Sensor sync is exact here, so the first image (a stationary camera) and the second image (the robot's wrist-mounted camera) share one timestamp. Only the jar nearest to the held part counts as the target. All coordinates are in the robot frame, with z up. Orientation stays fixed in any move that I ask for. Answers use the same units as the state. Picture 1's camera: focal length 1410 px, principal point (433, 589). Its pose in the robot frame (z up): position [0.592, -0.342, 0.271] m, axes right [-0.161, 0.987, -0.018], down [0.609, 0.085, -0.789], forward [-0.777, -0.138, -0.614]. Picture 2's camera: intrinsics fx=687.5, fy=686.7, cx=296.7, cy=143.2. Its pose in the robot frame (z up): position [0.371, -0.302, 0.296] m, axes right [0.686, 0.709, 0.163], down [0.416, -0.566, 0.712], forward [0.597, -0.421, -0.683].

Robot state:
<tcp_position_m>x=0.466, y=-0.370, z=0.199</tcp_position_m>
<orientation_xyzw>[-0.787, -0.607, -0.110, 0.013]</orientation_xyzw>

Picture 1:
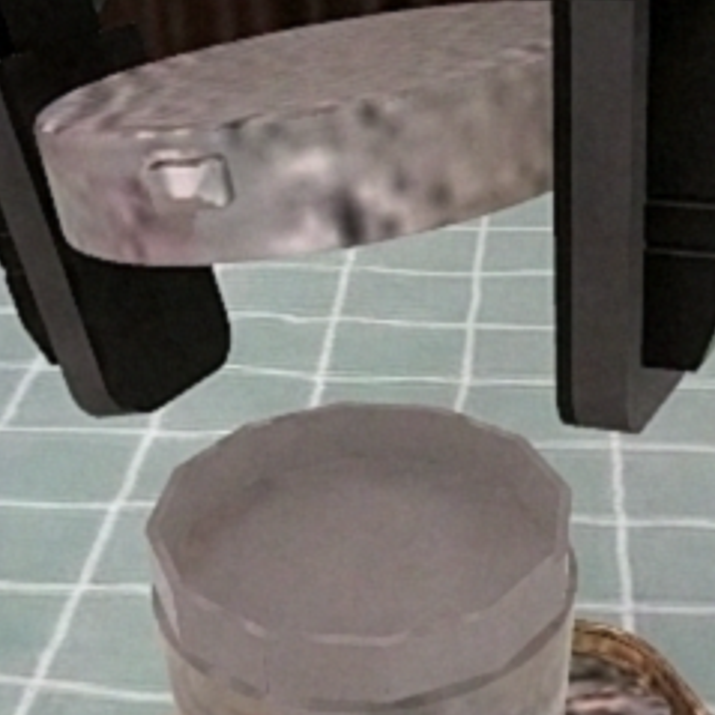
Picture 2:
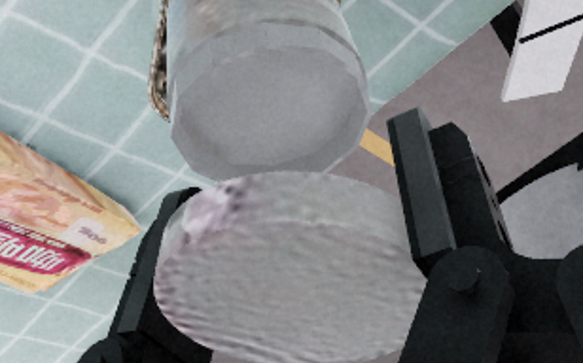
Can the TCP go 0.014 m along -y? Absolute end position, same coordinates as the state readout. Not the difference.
x=0.466, y=-0.384, z=0.199

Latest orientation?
[-0.787, -0.607, -0.110, 0.013]
